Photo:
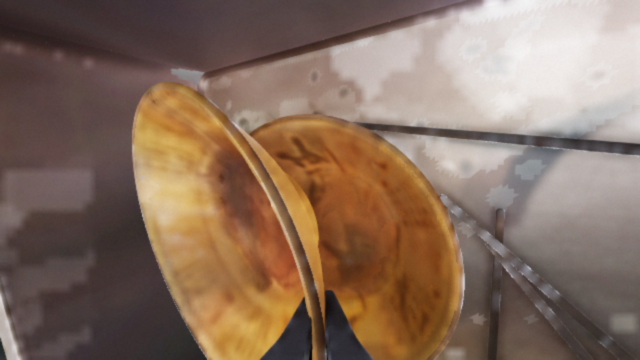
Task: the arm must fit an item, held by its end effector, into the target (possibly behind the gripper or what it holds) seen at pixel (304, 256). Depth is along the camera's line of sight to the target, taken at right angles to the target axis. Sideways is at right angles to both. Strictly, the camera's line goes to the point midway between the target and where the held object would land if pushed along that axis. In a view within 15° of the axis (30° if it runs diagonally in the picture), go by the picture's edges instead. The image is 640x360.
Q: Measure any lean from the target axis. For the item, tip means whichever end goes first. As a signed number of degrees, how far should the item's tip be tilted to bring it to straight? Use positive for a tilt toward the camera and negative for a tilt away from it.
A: -13°
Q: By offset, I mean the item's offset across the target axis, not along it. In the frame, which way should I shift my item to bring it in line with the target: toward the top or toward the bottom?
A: bottom
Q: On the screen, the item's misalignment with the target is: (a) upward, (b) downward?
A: (a) upward
